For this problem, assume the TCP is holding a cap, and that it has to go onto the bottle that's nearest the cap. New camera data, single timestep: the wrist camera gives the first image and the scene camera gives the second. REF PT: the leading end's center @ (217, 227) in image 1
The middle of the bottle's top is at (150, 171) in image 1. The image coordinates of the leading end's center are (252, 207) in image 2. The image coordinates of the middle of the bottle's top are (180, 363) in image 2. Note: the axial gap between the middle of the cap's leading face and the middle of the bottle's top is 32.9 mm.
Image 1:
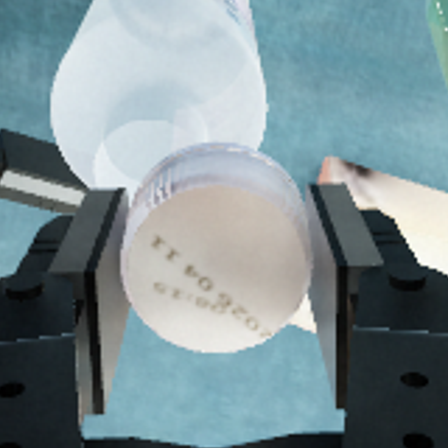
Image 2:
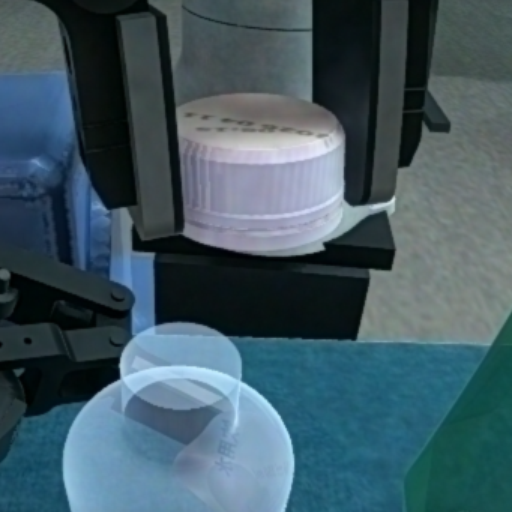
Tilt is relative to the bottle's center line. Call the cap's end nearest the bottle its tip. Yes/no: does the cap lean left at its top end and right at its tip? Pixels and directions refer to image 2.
yes

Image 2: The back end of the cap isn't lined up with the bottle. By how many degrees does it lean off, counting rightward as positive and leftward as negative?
-3°

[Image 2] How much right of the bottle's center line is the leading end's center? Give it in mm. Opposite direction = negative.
12

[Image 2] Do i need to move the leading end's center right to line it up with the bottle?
no

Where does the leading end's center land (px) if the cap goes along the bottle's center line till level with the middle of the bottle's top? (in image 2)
(242, 339)

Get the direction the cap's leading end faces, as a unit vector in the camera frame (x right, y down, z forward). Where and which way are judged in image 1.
[-0.01, -0.21, 0.98]

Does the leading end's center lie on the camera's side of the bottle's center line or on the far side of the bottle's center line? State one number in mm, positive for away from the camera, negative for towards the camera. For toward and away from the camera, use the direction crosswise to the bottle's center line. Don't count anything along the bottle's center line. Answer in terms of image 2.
8

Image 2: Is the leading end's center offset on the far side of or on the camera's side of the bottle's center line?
far side

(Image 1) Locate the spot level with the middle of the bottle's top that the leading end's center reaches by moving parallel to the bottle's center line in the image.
(214, 154)

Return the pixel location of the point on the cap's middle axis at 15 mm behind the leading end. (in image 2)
(251, 129)

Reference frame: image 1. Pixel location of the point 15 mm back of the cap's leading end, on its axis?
(217, 261)

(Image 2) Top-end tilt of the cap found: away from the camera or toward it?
The top end is tilted 6° away from the camera.

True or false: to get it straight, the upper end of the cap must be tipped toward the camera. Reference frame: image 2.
True

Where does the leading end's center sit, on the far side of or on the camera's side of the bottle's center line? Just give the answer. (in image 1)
camera's side

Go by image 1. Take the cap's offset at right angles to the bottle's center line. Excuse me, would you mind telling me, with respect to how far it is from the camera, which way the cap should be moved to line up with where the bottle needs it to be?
Farther from the camera
